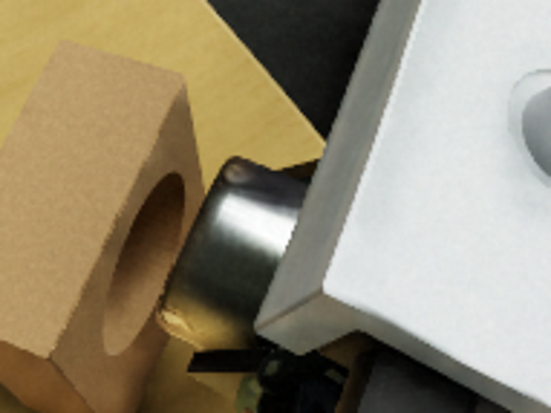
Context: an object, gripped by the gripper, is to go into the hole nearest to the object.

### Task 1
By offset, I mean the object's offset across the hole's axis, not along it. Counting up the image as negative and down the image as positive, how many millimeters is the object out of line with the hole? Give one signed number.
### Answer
-12.2 mm

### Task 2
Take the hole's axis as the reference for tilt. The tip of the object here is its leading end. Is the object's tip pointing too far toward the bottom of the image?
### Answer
No

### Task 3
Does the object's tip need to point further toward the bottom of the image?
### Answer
Yes

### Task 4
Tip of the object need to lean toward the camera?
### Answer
No

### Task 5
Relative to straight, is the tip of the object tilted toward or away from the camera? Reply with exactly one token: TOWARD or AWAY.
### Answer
TOWARD
